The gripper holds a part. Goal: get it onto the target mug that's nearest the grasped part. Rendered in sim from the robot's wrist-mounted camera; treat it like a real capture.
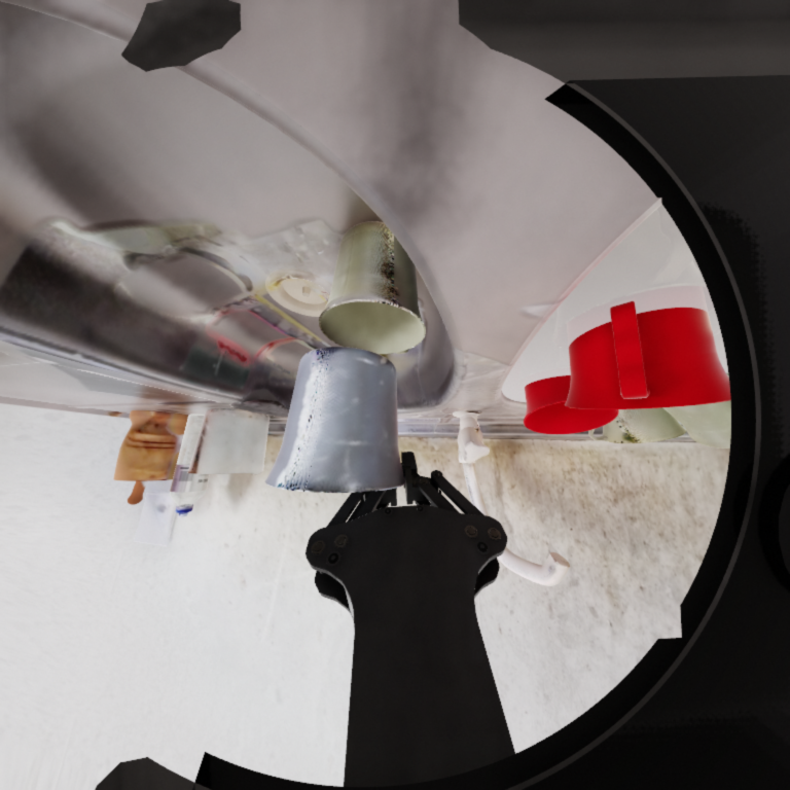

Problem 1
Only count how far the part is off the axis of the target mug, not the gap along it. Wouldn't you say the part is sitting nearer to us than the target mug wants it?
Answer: Yes
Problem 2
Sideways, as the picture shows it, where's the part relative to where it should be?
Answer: Too far left
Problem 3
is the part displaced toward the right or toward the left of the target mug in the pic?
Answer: toward the left
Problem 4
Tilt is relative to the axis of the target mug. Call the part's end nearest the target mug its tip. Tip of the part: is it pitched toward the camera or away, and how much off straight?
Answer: Toward, 2°
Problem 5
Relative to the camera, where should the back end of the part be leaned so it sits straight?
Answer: Toward the camera
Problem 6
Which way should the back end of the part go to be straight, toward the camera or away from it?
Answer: Toward the camera, by 2°.
